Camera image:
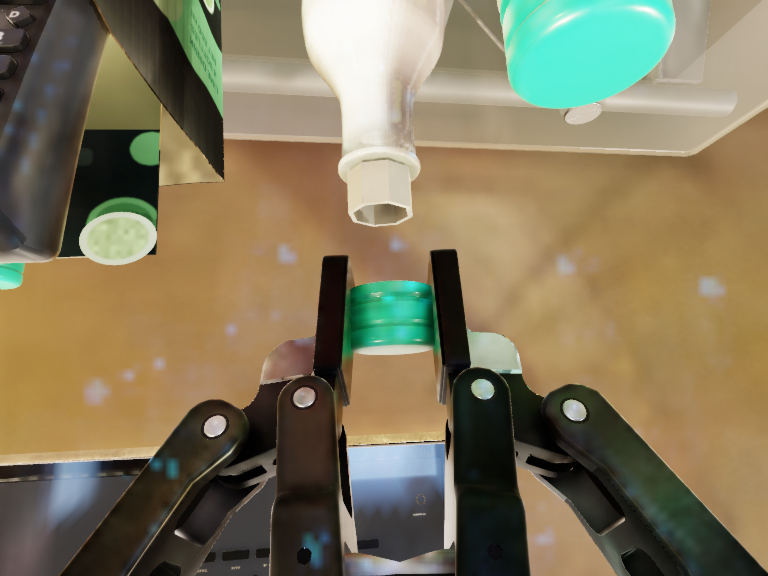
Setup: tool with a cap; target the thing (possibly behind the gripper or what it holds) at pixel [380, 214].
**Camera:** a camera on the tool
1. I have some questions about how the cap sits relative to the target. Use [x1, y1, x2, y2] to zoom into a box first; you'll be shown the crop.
[260, 140, 520, 400]
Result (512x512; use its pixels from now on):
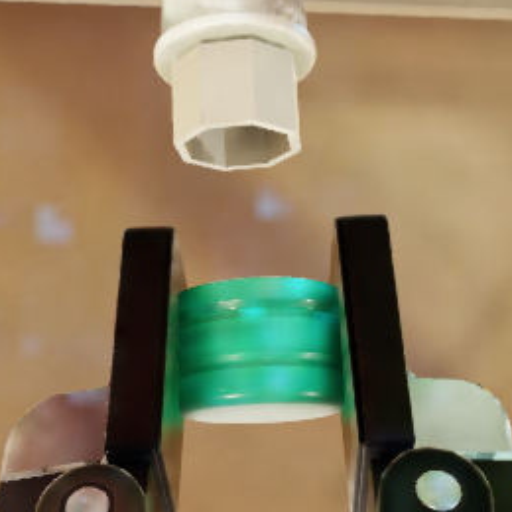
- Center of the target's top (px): (237, 147)
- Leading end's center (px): (257, 299)
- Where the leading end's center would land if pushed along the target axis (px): (250, 135)
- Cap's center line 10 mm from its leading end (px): (260, 367)
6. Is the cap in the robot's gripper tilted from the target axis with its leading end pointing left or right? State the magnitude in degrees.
0°
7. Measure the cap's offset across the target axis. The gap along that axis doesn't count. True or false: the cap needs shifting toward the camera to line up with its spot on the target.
False
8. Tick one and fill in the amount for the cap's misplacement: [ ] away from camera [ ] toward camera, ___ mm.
Toward camera, 4 mm
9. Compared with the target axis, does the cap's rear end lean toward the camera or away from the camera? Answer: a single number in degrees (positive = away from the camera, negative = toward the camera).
-2
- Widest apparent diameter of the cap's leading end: 175 px
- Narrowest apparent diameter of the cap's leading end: 43 px
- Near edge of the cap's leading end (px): (257, 275)
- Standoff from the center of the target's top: 26 mm
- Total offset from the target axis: 5 mm
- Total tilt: 2°
